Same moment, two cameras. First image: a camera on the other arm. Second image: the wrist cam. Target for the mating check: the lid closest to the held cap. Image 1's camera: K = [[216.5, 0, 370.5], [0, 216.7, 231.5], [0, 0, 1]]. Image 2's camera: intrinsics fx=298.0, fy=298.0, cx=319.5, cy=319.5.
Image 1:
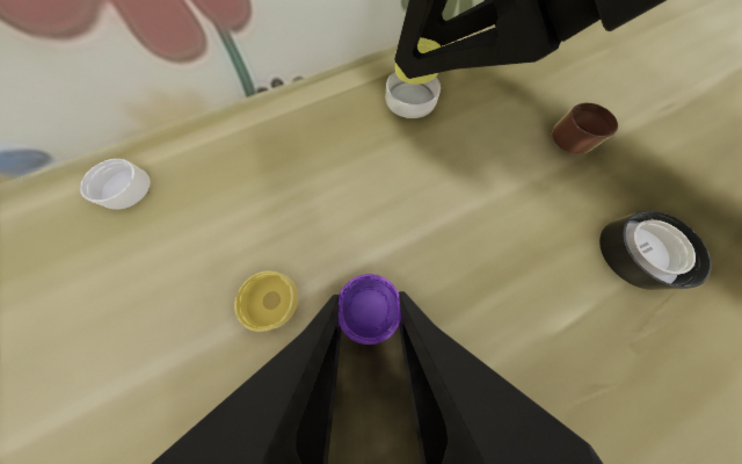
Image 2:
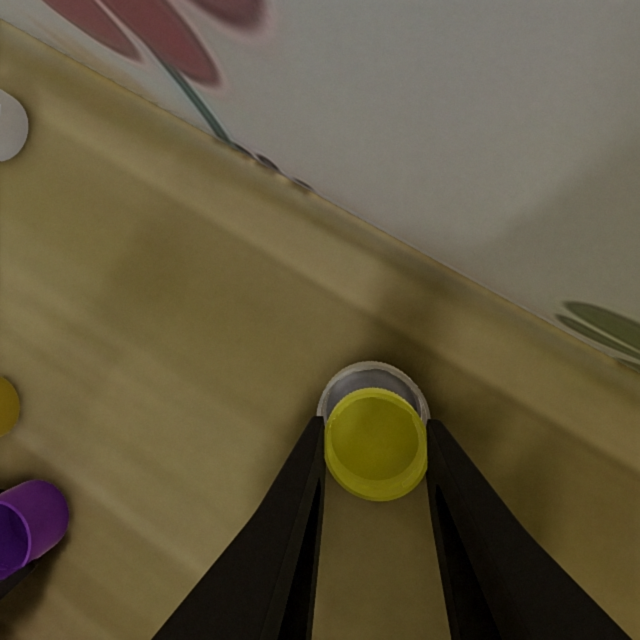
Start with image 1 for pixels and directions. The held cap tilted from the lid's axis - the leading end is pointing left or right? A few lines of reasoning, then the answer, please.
Leading end at (416, 69)
10 mm back along its center line: (418, 53)
If it were straight, that would be at (420, 53)
The difference has a component of 1.1 px left
At about 1.57 px/mm, that's 1.1 / 1.57 = 0.7 mm
Its tail end leans asin(0.7 / 10) = 4° that way, so its leading end points right
Answer: Right
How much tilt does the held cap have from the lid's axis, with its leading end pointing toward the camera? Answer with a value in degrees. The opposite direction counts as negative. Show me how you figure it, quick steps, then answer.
If it were straight, the held cap would be seen about 57° from end-on
It's seen about 57° from end-on
Its tail end leans 57 - 57 = 0°
Answer: 0
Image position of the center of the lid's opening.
(413, 85)
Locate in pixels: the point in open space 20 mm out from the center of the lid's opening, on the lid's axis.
(419, 55)
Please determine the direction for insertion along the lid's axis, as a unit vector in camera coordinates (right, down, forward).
[0.00, 0.33, 0.94]
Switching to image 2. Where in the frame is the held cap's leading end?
(373, 434)
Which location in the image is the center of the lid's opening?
(372, 421)
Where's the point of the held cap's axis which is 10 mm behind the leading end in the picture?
(375, 445)
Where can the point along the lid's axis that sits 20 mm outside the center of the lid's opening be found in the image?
(375, 445)
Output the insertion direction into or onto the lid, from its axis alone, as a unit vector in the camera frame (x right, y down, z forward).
[0.13, -0.01, 0.99]
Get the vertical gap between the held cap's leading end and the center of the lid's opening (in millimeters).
11.0
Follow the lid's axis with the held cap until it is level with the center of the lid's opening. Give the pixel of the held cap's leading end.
(372, 422)
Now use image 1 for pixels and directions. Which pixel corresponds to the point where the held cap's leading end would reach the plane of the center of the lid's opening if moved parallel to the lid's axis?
(413, 85)
